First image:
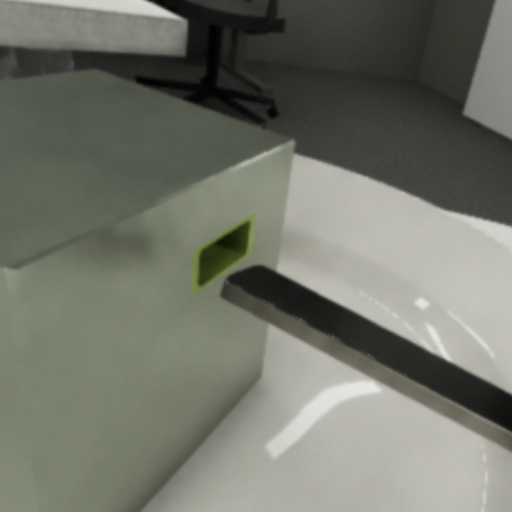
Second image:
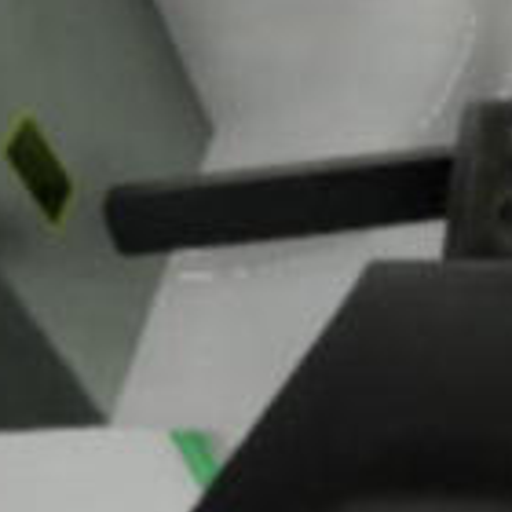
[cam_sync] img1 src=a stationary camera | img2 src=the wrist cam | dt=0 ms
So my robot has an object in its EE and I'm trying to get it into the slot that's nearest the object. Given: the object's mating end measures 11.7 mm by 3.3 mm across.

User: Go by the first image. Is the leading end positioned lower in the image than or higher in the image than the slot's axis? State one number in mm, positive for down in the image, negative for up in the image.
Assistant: 3.2

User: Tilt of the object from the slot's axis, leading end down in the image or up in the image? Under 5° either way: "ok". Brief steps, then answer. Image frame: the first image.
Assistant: Leading end at [238, 278]
30 mm back along its center line: [406, 367]
If it were straight, that would be at [416, 344]
The difference has a component of 24.6 px down in the image
At about 6.49 px/mm, that's 24.6 / 6.49 = 3.8 mm
Its tail end leans asin(3.8 / 30) = 7° that way, so its leading end points up in the image
=> up

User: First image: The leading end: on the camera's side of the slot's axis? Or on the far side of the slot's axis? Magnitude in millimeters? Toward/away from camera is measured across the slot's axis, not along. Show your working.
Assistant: The first image: leading end at [238, 278], slot at [225, 252]
The second image: leading end at [111, 222], slot at [41, 170]
Let g be the gap along the axis, d the offset away from the first image's camera, and s the offset downward in the first image
s ≈ 3.2 mm
In the first image it looks 3.2 mm out along the axis: 0.91 g + 0.42 d - 0.01 s = 3.2
In the second image it looks 8.4 mm across the axis (down is positive): -0.98 d - 0.21 s = 8.4
Solving: g = 7.8 mm, d = -9.3 mm
=> camera's side, 9.3 mm

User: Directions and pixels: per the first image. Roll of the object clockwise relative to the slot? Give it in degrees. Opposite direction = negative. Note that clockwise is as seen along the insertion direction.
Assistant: 10
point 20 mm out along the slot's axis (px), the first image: [331, 291]
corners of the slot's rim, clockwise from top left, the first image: [199, 250], [250, 219], [246, 253], [197, 289]
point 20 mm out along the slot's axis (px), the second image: [171, 157]
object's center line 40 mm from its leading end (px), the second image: [382, 188]
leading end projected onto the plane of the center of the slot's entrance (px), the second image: [61, 227]
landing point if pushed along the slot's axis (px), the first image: [193, 261]

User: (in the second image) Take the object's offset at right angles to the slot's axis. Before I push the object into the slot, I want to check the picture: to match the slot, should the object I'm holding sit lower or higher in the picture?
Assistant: higher

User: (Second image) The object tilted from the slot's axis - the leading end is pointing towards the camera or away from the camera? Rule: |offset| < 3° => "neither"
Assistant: towards

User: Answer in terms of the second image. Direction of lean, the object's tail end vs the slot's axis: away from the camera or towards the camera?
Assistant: away
